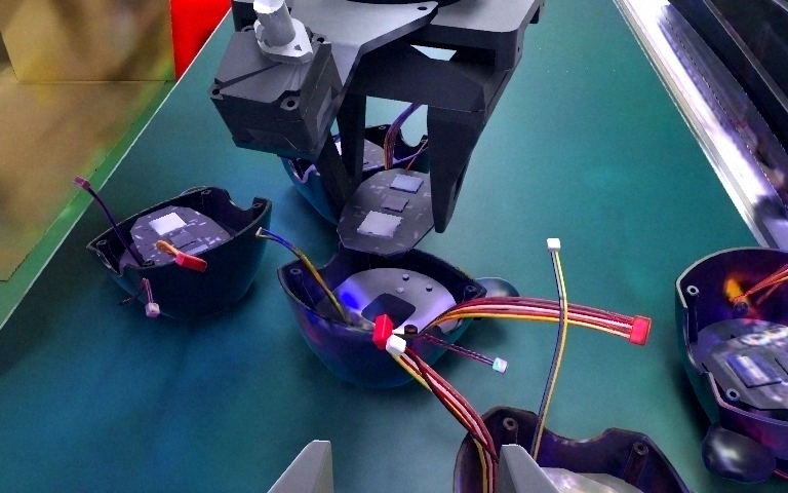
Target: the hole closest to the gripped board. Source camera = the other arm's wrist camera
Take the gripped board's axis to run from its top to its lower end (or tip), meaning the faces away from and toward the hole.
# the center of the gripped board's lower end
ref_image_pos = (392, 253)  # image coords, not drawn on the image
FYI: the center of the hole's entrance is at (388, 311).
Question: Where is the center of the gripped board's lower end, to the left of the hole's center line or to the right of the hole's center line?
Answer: right
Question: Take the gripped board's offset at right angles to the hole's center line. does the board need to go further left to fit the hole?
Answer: yes
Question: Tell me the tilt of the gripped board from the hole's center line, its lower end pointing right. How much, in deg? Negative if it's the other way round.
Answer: -0.6
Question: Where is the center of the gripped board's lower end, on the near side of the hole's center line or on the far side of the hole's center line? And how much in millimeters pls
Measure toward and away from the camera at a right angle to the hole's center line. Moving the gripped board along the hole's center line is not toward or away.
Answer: far side, 8.7 mm
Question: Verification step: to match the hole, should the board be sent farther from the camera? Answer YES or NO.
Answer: NO
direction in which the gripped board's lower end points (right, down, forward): [0.00, 0.79, 0.61]
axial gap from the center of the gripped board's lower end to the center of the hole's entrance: 27.7 mm
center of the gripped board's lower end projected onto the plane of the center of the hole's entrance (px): (393, 298)
